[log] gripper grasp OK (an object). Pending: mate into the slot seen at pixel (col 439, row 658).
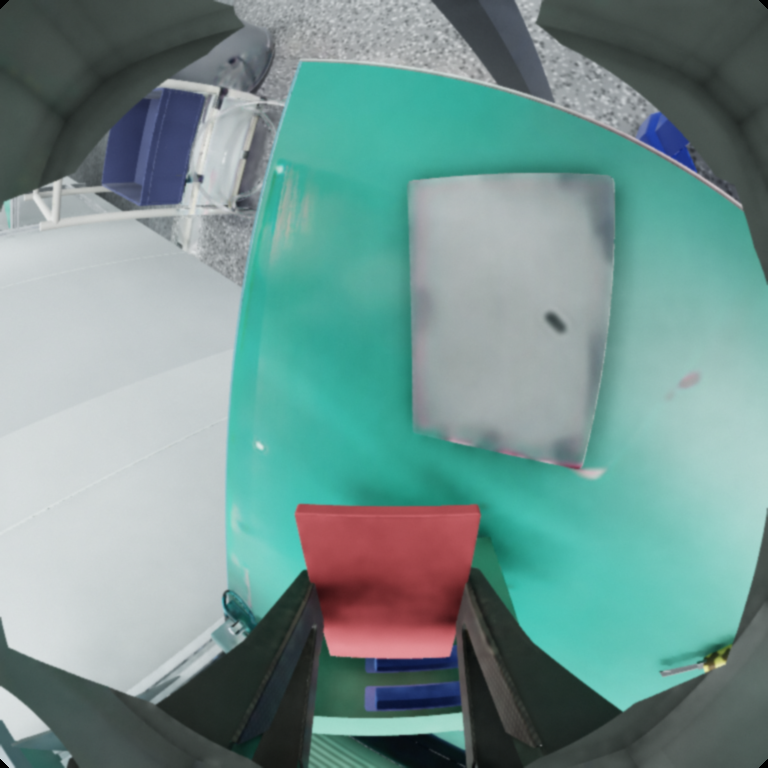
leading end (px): x=390, y=654
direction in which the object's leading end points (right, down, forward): [0.02, 0.93, 0.37]
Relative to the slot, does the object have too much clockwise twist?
Yes.
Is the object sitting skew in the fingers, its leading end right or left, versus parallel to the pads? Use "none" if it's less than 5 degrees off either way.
none
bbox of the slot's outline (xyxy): [374, 640, 503, 671]
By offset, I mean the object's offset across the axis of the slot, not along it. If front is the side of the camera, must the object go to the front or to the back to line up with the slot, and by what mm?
To the back, 2.1 mm.
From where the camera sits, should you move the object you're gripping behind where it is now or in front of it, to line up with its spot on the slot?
Behind
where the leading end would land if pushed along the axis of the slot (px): x=390, y=660
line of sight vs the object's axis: 26 degrees
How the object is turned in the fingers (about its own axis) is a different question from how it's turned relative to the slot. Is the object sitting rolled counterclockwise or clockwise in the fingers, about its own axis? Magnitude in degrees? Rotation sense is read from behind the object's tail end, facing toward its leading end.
1 degree clockwise
